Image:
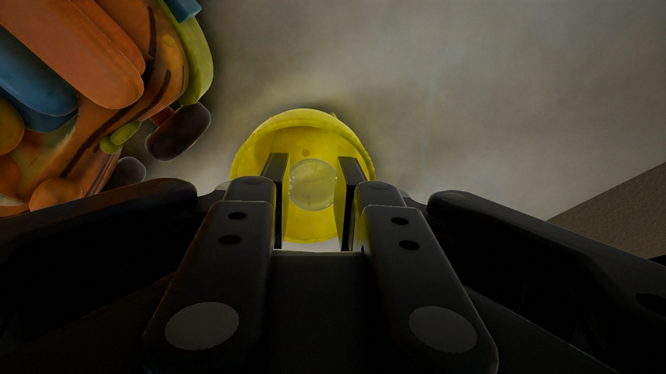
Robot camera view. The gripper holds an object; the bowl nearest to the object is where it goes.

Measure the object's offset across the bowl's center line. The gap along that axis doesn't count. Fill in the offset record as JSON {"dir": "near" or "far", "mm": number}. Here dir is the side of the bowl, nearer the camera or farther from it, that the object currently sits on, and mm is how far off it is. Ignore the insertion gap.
{"dir": "near", "mm": 5.8}

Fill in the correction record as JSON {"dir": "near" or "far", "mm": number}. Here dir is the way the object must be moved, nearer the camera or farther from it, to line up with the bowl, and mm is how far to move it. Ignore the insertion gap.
{"dir": "far", "mm": 5.8}

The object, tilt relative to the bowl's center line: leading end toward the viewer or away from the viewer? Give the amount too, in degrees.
7° away

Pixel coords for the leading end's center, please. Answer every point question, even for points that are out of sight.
[312, 182]

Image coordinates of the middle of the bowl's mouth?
[303, 188]

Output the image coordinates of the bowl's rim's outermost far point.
[301, 240]

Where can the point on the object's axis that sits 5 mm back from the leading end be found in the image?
[312, 188]

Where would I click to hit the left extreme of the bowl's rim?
[235, 185]

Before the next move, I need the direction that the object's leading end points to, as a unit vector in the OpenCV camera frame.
[-0.05, -0.42, 0.91]

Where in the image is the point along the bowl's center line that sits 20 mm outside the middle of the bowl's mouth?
[301, 218]

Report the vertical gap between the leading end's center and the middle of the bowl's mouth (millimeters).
4.4

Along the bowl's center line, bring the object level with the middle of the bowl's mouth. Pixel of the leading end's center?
[312, 176]

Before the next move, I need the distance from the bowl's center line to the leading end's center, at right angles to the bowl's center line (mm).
6.7
